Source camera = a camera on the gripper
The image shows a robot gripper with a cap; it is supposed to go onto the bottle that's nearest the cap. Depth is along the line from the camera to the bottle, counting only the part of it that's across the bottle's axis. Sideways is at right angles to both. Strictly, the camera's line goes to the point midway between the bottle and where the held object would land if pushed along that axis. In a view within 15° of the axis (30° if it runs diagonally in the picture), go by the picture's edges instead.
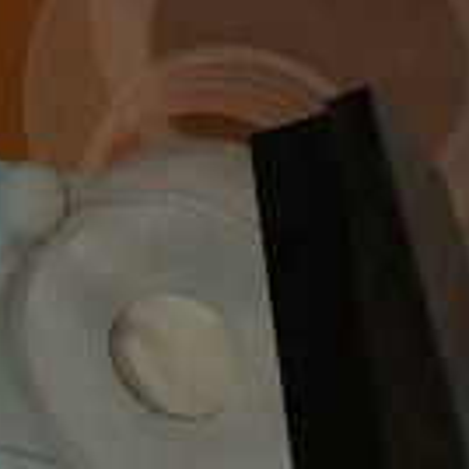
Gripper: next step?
Swing the cap's back end 3.9° right and 3.3° away from the camera, pivoting on its leading end. Move the cap 3 mm left and 2 mm towards the camera. Then guide it straight on.
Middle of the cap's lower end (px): (213, 296)
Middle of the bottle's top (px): (213, 239)
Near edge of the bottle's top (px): (272, 115)
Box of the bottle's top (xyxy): [73, 99, 363, 371]
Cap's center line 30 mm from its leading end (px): (126, 430)
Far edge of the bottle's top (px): (158, 352)
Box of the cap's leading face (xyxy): [60, 137, 380, 447]
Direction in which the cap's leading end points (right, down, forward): [0.34, -0.20, 0.92]
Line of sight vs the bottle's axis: 31.4°
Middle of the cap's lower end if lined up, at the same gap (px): (196, 271)
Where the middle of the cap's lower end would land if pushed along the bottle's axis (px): (229, 262)
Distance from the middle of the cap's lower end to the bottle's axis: 3 mm
